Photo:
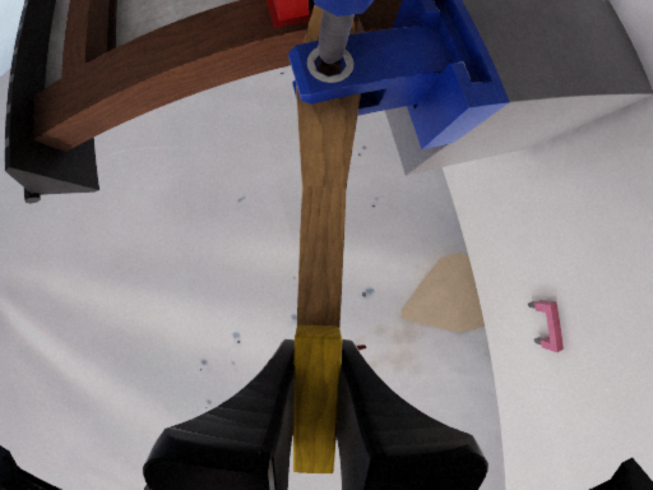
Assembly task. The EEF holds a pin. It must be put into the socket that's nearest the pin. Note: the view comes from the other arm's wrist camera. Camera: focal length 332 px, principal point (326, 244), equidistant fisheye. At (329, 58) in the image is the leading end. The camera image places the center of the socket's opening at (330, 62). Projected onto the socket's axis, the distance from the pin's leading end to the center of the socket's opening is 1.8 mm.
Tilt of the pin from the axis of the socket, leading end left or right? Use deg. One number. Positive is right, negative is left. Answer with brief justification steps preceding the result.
Leading end at (329, 58)
20 mm back along its center line: (335, 24)
If it were straight, that would be at (333, 21)
The difference has a component of 2.6 px right
At about 3.81 px/mm, that's 2.6 / 3.81 = 0.7 mm
Its back end leans asin(0.7 / 20) = 2° that way, so its leading end points left
So: -2

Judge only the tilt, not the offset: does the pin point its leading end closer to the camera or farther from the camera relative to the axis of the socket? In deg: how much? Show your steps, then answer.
If it were straight, the pin would be seen about 32° from end-on
It's seen about 29° from end-on
Its back end leans 32 - 29 = 3° closer to the camera, so its leading end points farther from the camera
So: Farther, 3°

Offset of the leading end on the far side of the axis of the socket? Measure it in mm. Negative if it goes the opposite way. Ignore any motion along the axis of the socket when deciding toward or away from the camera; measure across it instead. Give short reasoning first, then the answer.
Leading end at (329, 58), socket at (330, 62)
Gap along the axis ≈ 1.8 mm
Pushed straight in, it lands at (329, 61)
Its miss has a component of 1.7 px farther from the camera
Scale that way ≈ 2.53 px/mm
Offset = 1.7 / 2.53 = 0.7 mm
So: +0.7
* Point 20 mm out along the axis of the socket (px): (334, 26)
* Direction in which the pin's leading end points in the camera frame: [-0.08, -0.07, 0.99]
